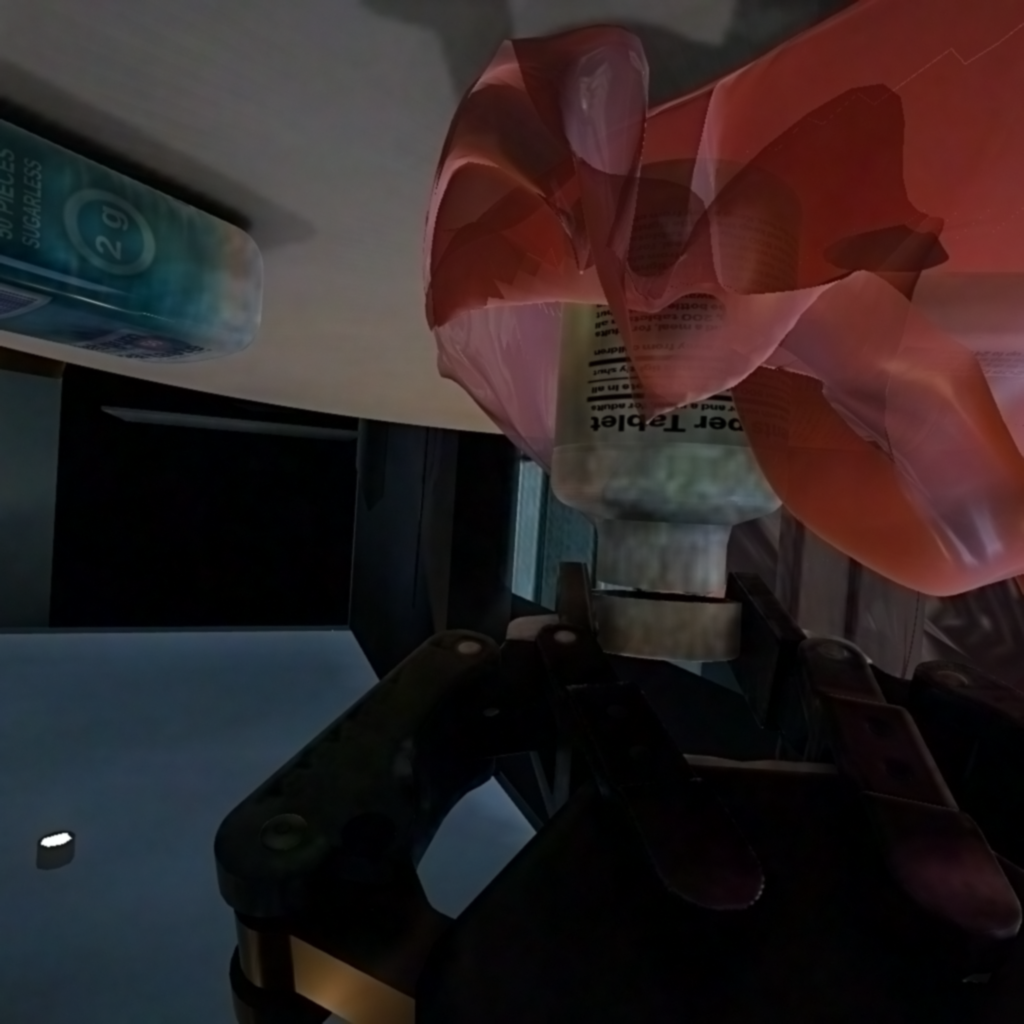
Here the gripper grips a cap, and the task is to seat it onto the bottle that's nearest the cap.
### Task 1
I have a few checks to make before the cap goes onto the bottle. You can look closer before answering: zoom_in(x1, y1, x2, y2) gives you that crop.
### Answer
zoom_in(570, 490, 810, 730)
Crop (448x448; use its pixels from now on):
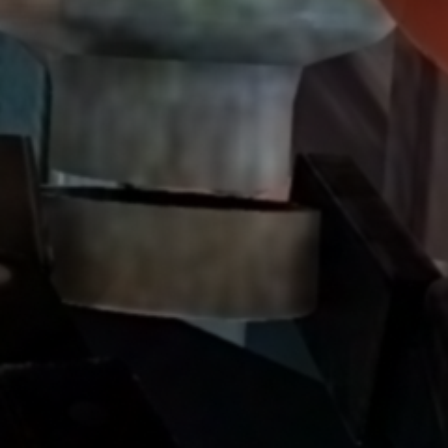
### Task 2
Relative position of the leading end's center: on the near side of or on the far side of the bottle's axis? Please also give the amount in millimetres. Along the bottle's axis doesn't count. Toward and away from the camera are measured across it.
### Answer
Hard to tell from this view: somewhere between 4.0 mm to the near side and 6.0 mm to the far side. I'd look again from closer, or from another side.
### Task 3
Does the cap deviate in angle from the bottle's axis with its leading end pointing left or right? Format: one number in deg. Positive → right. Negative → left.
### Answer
-1
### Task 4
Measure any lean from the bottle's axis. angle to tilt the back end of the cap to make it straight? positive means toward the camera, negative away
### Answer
-4°
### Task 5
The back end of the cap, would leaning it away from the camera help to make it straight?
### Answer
Yes
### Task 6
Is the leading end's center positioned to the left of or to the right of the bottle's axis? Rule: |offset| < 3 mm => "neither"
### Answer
neither
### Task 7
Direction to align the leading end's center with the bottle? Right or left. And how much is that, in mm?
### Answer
0.1 mm left
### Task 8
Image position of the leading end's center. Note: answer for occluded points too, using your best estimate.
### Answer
(165, 197)
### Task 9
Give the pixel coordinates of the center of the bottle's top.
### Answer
(165, 173)
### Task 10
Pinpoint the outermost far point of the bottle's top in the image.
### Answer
(166, 162)
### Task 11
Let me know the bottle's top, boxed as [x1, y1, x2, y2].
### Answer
[49, 159, 287, 190]
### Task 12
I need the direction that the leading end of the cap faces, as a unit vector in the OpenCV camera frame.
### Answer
[0.06, -1.00, 0.06]
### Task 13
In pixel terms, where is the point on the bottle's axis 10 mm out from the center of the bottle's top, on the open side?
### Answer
(161, 249)
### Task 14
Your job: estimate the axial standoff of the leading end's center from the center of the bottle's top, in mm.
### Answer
3.4
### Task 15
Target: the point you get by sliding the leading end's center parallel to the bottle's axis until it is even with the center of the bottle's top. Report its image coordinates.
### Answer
(166, 172)
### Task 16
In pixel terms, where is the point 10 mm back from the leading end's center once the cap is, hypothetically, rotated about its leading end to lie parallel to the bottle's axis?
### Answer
(161, 272)
